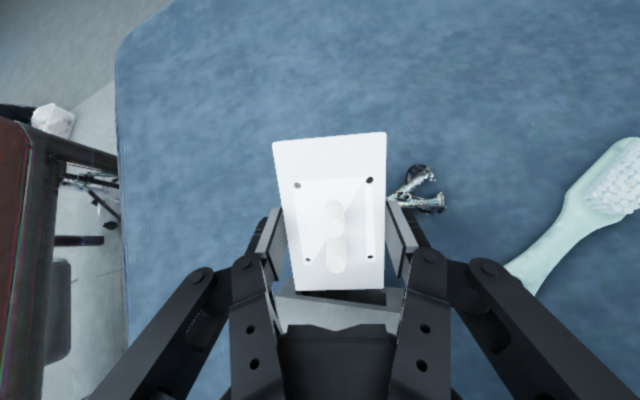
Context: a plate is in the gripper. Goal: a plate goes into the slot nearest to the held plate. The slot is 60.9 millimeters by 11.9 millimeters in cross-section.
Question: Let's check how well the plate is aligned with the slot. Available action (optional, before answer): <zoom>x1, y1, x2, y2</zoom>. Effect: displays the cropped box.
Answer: <zoom>190, 80, 480, 370</zoom>
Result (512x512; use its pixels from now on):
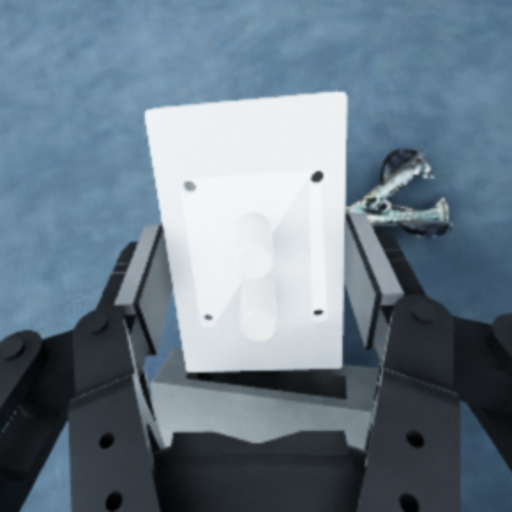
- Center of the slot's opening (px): (263, 377)
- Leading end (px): (262, 361)
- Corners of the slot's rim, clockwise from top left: (195, 359), (346, 376), (347, 399), (184, 378)
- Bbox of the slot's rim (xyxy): [184, 359, 347, 399]
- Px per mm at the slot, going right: 2.6
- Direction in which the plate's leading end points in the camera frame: [0.09, 0.94, 0.33]
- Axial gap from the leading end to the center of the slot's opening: 4.3 mm
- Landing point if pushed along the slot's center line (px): (263, 370)

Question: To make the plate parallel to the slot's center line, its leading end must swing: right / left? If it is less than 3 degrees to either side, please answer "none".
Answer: none

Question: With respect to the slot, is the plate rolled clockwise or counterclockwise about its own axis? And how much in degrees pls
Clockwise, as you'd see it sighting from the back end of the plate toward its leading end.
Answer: Counterclockwise, 12 degrees

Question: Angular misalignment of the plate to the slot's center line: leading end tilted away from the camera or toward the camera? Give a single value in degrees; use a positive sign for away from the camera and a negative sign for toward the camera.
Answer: 6

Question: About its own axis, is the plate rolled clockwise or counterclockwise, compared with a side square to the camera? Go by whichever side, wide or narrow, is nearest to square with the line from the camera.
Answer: Clockwise

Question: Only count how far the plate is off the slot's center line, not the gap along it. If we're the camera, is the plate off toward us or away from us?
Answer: away from us

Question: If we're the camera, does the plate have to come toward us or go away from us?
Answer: toward us
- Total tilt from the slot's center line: 6 degrees
